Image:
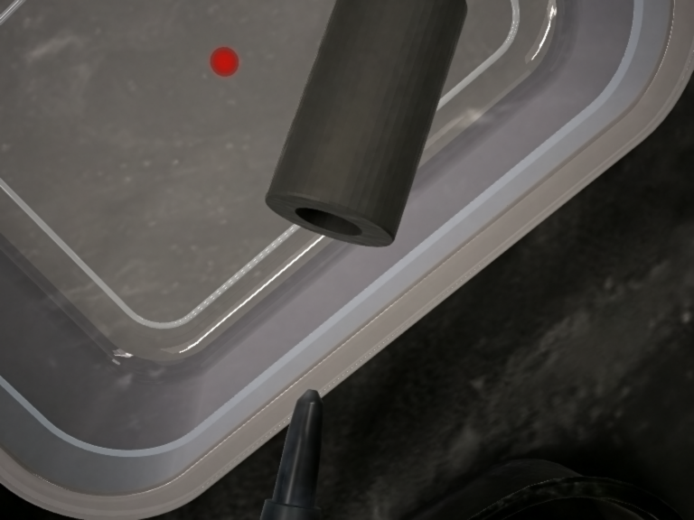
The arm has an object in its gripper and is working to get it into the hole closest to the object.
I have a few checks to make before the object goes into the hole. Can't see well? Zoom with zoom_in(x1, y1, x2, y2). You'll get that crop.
zoom_in(170, 130, 550, 510)
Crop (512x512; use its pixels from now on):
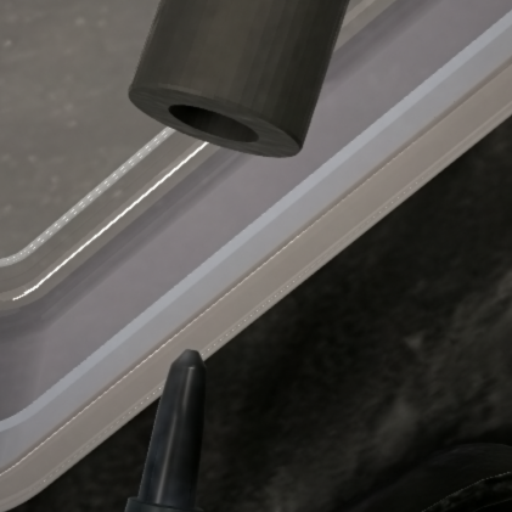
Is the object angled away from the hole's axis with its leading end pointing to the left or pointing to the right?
Left
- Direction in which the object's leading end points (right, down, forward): [0.16, -0.97, 0.20]
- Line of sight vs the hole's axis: 76°
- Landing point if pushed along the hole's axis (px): (257, 150)
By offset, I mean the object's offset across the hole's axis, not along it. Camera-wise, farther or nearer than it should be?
Farther
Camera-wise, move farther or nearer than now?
Nearer
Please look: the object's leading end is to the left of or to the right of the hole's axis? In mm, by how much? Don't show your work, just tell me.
Right, 7.7 mm
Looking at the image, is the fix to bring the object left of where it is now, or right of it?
The fix is to bring it left.
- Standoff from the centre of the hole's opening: 32.8 mm
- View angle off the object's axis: 88°
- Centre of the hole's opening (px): (213, 123)
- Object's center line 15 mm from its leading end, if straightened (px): (160, 446)
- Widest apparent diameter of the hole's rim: 96 px
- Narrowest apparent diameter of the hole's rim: 22 px
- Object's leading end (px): (191, 349)
